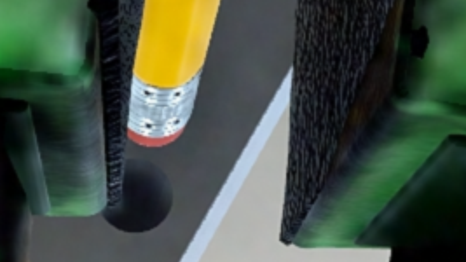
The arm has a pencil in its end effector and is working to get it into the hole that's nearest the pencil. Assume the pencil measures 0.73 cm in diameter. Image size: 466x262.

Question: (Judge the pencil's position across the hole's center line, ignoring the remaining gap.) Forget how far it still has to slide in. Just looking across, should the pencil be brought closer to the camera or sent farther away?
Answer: closer
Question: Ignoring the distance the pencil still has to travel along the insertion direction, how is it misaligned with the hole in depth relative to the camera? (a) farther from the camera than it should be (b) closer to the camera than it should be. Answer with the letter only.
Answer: a
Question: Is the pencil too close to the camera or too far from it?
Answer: Too far
